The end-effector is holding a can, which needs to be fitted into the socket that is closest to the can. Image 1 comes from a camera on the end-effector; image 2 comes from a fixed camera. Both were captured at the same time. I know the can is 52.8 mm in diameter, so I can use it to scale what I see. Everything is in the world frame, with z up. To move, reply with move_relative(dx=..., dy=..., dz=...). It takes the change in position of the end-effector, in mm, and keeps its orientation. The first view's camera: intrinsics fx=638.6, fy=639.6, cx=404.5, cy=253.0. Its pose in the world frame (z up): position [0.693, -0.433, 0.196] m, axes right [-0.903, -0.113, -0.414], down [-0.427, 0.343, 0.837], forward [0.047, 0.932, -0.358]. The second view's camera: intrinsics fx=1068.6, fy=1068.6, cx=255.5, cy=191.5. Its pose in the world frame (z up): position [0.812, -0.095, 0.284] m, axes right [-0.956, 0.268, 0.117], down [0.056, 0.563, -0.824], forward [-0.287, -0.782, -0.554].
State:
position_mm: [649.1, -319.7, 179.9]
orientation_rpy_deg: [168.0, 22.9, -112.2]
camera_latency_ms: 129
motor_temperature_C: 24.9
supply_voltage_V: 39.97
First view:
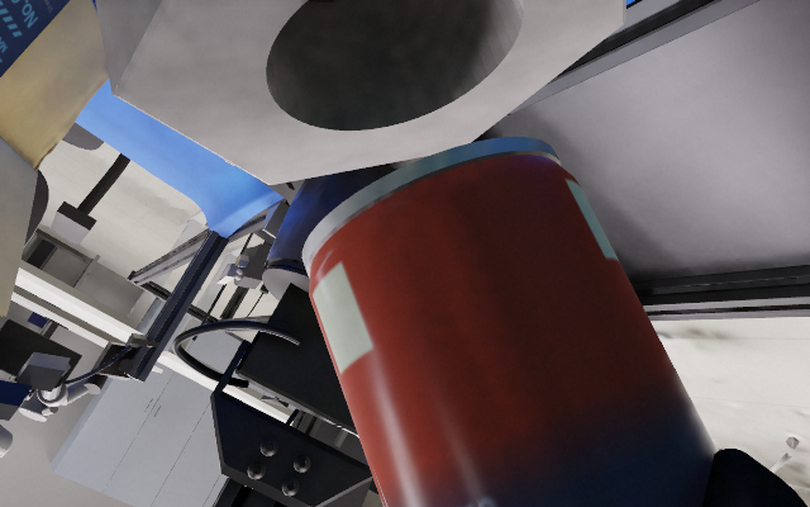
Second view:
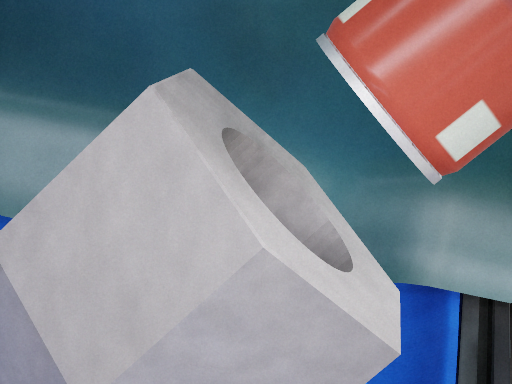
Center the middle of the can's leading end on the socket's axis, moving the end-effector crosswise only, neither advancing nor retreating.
move_relative(dx=-2.7, dy=-1.6, dz=-2.3)
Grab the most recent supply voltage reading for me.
39.97 V
